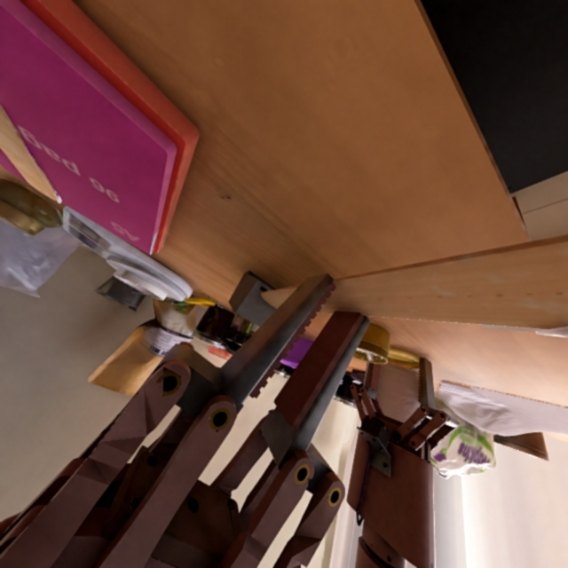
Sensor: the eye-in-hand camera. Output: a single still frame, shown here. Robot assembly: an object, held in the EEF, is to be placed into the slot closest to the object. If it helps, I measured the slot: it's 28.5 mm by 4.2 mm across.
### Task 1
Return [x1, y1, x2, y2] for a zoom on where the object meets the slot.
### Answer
[220, 270, 320, 370]
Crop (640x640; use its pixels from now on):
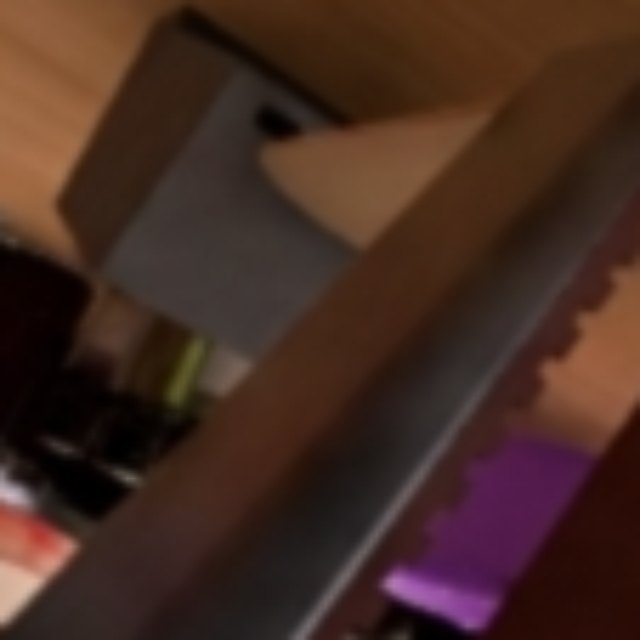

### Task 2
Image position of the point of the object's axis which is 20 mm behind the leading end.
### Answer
[345, 199]

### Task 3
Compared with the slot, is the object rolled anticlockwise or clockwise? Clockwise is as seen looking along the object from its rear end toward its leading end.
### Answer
clockwise

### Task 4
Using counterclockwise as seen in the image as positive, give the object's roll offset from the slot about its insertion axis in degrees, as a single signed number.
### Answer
-9

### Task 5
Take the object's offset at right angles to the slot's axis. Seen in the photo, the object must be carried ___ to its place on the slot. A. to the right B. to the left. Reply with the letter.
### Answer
A

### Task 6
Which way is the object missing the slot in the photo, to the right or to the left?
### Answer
It's missing it to the left.

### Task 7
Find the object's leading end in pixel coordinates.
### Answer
[301, 200]

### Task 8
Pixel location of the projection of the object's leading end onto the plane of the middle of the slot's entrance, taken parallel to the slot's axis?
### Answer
[295, 196]

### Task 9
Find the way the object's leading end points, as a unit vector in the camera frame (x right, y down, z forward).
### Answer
[-0.42, 0.09, 0.90]

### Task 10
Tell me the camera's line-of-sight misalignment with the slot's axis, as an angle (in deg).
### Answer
24

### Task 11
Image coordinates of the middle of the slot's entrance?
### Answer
[322, 156]

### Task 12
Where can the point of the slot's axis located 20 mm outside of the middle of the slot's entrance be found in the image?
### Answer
[368, 184]

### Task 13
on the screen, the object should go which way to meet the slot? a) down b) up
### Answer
b

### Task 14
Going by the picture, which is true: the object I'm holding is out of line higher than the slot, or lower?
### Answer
lower

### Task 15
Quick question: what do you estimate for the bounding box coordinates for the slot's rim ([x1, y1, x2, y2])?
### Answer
[250, 101, 391, 207]

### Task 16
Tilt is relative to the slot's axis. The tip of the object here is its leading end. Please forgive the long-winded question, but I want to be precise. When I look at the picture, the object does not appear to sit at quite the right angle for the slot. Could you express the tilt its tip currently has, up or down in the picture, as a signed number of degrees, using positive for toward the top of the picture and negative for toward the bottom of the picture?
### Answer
-15°

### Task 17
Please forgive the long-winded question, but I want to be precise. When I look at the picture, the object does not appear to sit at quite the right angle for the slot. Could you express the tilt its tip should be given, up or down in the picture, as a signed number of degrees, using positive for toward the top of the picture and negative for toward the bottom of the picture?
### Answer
+15°
